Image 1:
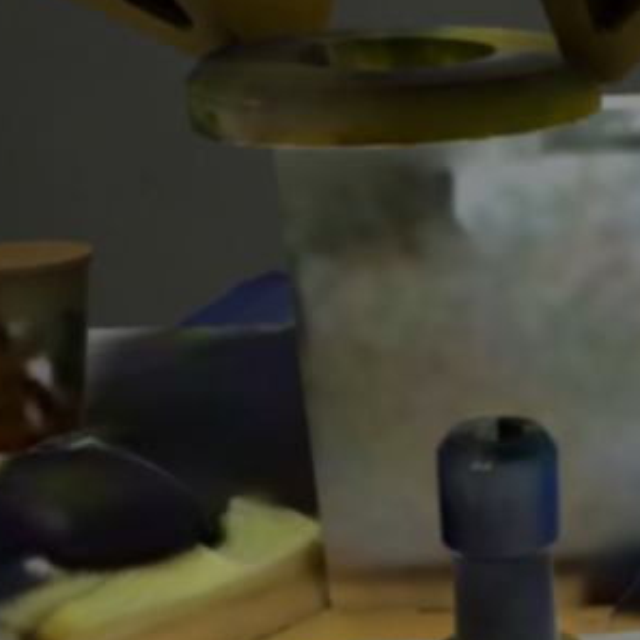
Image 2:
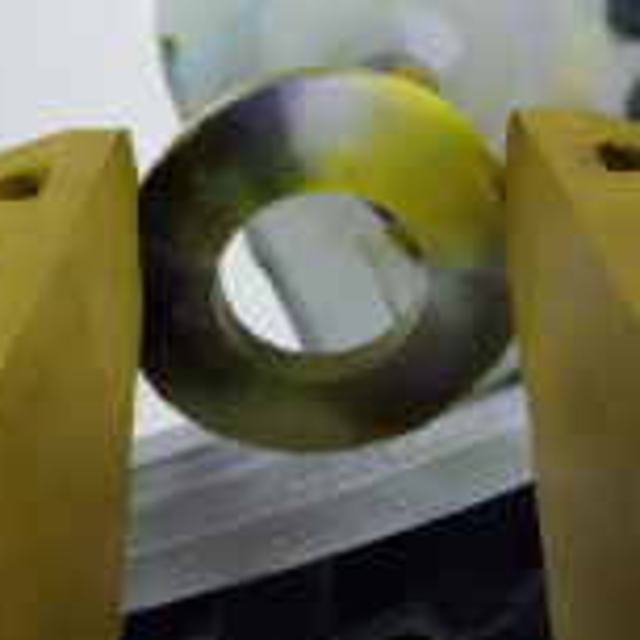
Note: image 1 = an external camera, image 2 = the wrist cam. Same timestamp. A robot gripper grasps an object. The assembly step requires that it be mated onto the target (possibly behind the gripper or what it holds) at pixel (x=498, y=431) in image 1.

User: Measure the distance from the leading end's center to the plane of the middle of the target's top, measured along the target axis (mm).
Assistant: 28 mm
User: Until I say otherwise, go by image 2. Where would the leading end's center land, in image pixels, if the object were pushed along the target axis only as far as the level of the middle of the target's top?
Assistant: (318, 164)
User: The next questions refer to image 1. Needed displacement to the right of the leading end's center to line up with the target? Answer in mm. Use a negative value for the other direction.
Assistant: +8
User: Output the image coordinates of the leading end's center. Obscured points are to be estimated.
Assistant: (397, 115)
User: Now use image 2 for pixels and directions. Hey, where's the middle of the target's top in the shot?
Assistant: (407, 183)
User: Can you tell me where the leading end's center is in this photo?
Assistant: (317, 262)
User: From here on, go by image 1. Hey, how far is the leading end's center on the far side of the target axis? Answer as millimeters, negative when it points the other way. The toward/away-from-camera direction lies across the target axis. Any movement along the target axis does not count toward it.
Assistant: +7
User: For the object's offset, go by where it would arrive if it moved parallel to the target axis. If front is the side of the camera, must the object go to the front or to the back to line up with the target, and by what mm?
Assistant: To the front, 7 mm.
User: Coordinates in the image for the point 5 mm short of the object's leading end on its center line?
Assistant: (393, 58)
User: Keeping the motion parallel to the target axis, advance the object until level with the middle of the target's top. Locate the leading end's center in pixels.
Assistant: (414, 414)
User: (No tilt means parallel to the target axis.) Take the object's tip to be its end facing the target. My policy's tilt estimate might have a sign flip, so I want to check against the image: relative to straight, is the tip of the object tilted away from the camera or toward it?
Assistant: The tip is tilted away from the camera.
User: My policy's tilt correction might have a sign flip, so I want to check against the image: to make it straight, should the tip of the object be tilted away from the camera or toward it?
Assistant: The tip should be tilted toward the camera.
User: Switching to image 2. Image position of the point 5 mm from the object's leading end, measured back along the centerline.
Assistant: (317, 287)
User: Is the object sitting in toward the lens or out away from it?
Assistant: in
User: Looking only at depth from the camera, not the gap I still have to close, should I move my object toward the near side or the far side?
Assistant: Toward the far side.
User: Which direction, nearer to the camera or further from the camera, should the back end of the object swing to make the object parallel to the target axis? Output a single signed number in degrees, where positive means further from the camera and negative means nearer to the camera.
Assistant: -2
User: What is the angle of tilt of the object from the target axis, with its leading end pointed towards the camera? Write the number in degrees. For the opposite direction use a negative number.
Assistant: +2
